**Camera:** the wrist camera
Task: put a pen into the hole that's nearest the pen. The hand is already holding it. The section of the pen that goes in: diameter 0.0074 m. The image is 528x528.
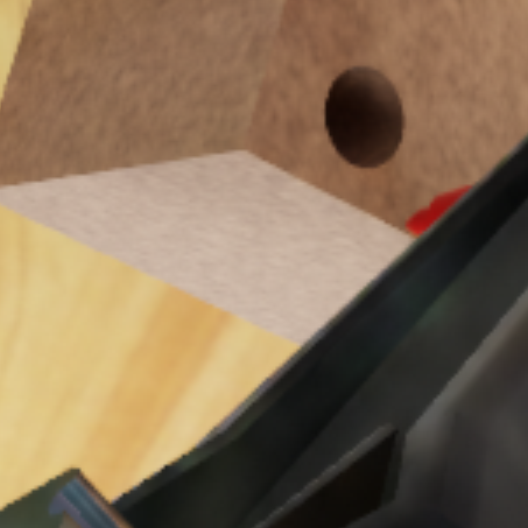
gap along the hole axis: 2 mm
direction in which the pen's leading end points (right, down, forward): [-0.54, 0.07, 0.84]
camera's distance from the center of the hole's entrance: 21.2 cm
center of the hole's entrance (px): x=364, y=117
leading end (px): x=411, y=224
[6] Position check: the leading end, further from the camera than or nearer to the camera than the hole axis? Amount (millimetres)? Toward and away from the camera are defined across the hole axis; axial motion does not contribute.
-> further, 2 mm
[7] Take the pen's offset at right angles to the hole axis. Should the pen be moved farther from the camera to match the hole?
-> No
